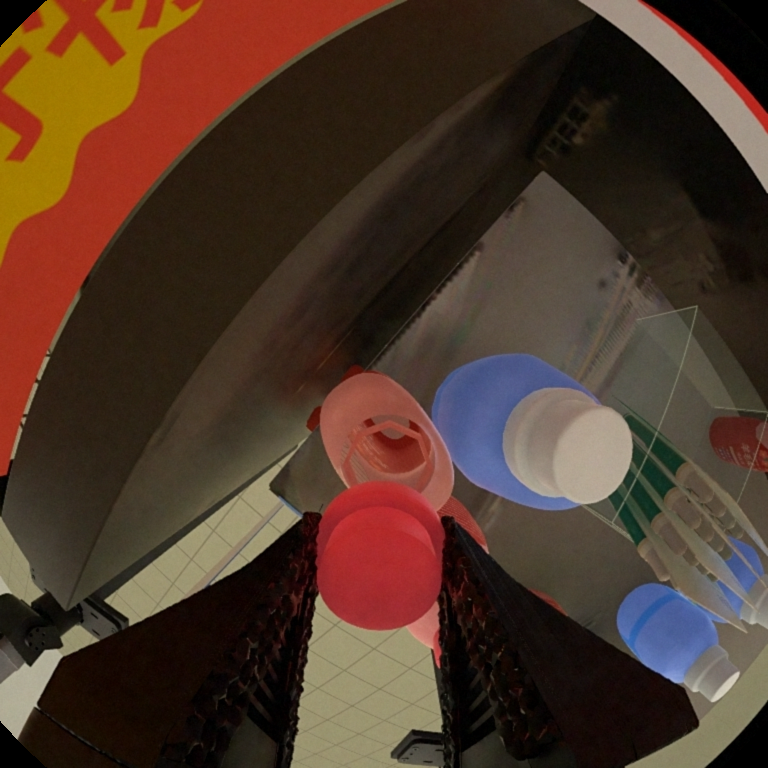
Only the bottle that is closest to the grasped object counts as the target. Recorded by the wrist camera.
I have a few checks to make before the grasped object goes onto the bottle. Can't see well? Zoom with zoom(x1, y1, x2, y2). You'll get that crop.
zoom(280, 360, 560, 640)
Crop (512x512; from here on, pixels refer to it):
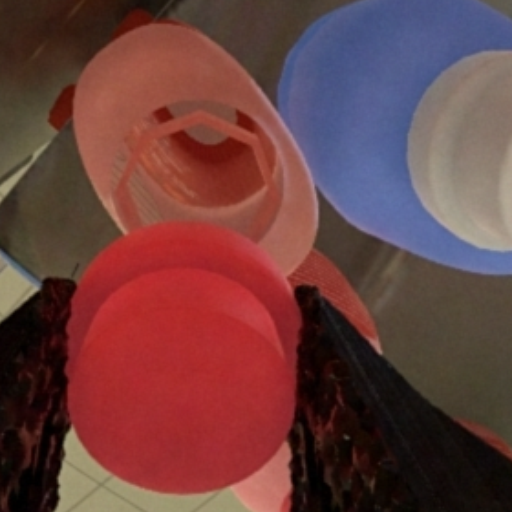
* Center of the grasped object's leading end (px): (183, 329)
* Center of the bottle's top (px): (197, 196)
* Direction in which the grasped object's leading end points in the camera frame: [0.00, 0.05, 1.00]
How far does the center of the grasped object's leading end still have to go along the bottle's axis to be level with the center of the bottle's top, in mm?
Unclear when looking along the axis: probably 16 to 29 mm. A look from the side would settle it.
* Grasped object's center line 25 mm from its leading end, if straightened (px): (180, 415)
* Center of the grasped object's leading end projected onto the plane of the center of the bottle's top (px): (185, 279)
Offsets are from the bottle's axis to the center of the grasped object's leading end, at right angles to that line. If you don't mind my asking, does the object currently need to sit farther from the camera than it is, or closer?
closer
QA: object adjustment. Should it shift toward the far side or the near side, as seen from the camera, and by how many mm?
Near side, 16.7 mm
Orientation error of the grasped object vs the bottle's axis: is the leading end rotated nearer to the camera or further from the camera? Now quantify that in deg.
Further, 4°
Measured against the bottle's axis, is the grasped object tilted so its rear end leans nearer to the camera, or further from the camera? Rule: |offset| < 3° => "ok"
Nearer
